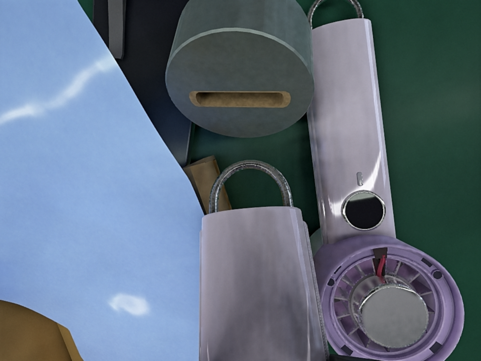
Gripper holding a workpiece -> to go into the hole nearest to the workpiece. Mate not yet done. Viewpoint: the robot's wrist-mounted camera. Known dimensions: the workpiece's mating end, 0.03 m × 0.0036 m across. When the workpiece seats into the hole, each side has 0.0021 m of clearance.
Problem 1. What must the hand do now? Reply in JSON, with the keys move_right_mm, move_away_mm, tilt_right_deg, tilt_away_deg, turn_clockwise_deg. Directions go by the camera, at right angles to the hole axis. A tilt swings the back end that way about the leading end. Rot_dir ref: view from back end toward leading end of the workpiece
{"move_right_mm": -5.2, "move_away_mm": -12.8, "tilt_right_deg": -8, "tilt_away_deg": 2, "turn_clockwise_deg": 1}
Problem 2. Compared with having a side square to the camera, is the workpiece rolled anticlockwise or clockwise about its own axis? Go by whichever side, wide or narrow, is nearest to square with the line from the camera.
anticlockwise
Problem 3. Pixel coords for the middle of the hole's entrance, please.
[239, 99]
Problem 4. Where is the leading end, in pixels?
[246, 160]
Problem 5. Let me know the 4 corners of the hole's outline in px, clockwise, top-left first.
[193, 92], [284, 92], [282, 106], [199, 105]
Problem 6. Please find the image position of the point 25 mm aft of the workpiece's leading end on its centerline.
[251, 220]
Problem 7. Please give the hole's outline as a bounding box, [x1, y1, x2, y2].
[193, 92, 284, 106]
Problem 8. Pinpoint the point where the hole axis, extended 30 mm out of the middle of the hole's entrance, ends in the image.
[231, 169]
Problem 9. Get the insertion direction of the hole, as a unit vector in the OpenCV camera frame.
[0.08, -0.93, 0.36]
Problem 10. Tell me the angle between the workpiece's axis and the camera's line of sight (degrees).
62
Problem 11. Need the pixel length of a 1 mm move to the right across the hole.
2.6
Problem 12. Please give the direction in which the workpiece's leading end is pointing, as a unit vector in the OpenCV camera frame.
[-0.06, -0.92, 0.39]
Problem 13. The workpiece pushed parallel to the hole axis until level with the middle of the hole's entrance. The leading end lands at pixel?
[249, 120]
